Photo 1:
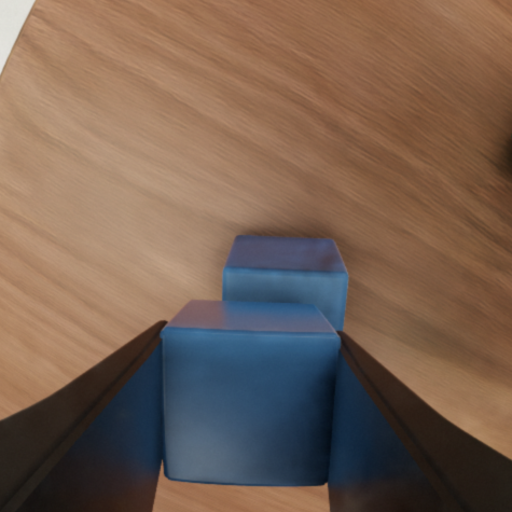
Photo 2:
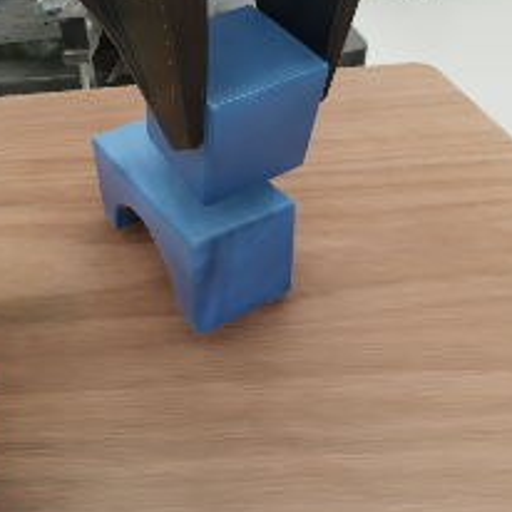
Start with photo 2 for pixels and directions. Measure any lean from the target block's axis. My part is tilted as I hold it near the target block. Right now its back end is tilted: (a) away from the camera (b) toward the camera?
b
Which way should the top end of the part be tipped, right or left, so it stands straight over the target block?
It should be tipped left.
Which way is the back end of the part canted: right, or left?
It's canted right.
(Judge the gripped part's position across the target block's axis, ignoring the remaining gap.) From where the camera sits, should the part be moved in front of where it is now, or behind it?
behind
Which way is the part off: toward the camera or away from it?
Toward the camera, 5 mm.
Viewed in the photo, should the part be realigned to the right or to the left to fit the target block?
Left
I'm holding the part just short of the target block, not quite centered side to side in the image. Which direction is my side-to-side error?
Rightward.
